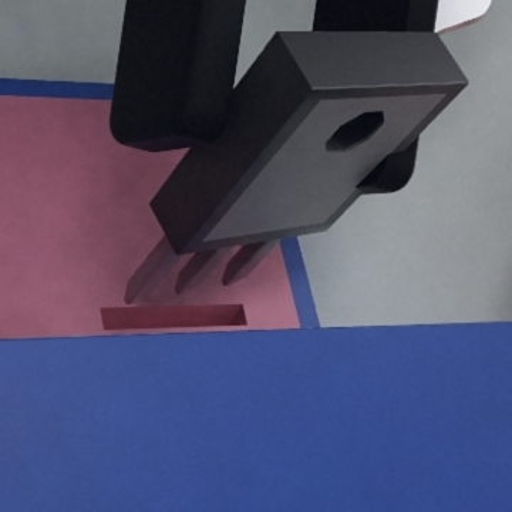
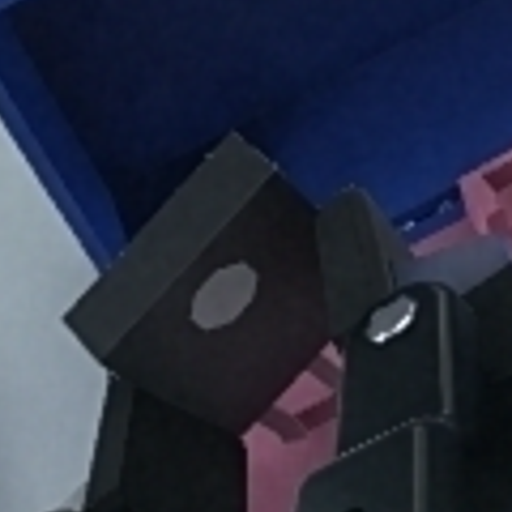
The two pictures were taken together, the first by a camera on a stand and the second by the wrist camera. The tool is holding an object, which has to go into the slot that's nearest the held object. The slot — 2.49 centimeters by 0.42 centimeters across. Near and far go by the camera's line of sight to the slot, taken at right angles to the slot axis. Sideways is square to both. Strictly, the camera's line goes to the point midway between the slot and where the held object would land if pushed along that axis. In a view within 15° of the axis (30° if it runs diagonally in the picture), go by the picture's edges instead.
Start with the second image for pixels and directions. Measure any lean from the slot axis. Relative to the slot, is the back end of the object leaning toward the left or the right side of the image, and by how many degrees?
Toward the left side, 12 degrees
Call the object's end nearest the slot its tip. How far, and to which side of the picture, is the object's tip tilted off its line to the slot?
12° to the right
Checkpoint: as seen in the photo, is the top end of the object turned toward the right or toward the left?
left
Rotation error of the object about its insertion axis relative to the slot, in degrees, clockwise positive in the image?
-16
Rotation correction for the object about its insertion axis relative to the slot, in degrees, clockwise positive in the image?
+16
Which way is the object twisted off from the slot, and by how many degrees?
Counterclockwise, 16°
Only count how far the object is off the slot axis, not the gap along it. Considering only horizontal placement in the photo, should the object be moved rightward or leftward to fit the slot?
It should be moved leftward.
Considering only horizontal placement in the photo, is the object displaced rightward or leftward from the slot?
It's displaced rightward.
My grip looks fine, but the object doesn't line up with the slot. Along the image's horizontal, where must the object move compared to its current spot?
To the left of it.
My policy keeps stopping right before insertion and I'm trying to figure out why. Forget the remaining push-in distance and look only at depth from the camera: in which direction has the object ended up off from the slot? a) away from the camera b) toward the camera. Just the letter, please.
b
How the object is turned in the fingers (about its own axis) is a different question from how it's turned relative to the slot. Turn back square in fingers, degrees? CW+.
+18°
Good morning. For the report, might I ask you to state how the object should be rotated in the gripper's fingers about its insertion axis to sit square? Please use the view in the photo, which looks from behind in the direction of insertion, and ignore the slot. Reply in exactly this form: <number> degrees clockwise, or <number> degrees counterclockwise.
18 degrees clockwise
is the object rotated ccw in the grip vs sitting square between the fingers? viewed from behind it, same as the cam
yes
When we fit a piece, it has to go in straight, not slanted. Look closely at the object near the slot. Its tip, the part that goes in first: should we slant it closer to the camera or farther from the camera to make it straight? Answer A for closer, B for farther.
A
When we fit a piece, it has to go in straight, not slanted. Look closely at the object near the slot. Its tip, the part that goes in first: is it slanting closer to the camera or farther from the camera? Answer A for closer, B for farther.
B
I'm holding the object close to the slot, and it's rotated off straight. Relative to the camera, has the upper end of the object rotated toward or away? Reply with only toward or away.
toward
